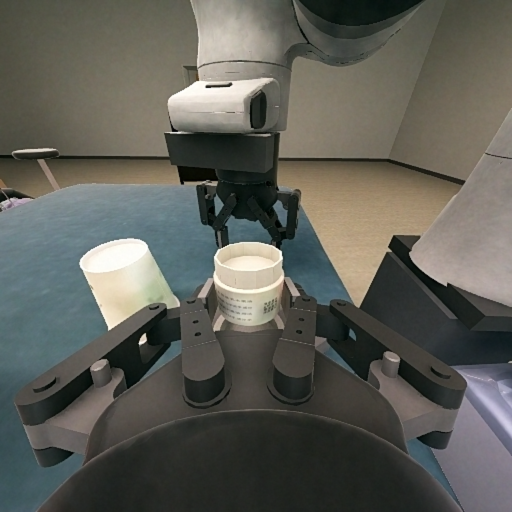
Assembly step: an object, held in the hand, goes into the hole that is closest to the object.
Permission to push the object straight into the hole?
No. Swing the object's upper end 10 degrees closer to the camera, pivoting on its lower end. Then slide it straight in.
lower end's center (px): (249, 304)
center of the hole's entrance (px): (249, 330)
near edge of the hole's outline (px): (249, 360)
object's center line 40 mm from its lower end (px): (248, 259)
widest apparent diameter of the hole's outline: 59 px
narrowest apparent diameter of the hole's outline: 53 px
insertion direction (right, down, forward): [-0.01, 0.81, 0.58]
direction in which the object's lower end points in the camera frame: [0.00, 0.90, 0.43]
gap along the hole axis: 36 mm
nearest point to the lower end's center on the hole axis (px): (248, 304)
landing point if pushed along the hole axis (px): (249, 330)
